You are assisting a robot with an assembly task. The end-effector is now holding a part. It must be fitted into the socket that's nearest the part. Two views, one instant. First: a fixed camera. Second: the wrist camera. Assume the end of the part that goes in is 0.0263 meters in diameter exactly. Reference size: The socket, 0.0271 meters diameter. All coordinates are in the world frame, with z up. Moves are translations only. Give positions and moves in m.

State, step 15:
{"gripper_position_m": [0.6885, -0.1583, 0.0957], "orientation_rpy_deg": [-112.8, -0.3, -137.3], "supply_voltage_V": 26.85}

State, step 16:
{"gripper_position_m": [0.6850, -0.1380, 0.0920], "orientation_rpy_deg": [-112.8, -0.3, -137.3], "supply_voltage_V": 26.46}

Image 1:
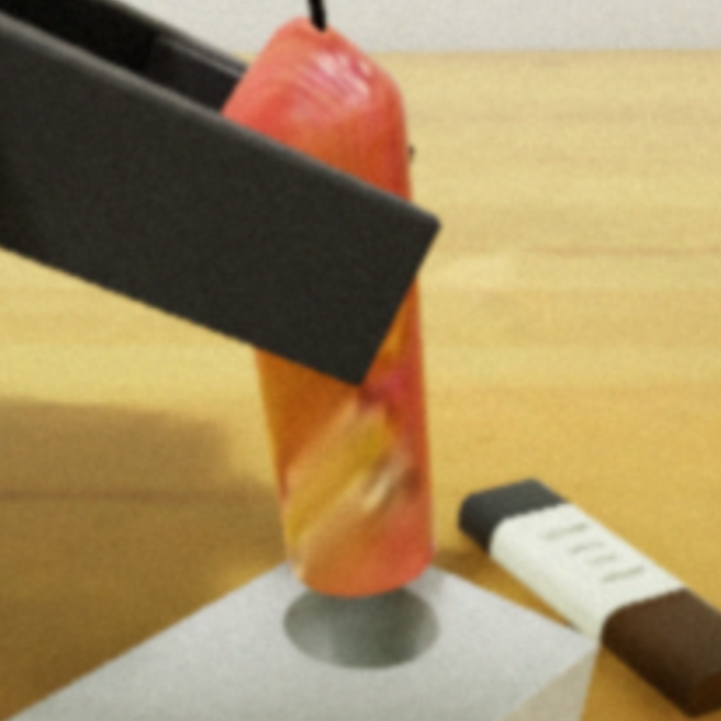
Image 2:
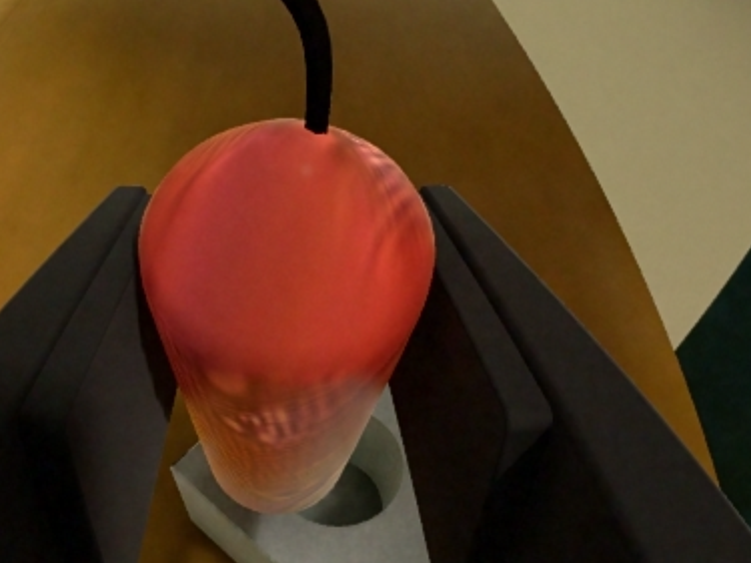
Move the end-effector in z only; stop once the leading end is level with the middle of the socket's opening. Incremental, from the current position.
[0.0000, 0.0000, -0.0061]

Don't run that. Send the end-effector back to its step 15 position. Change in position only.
[0.0035, -0.0203, 0.0037]
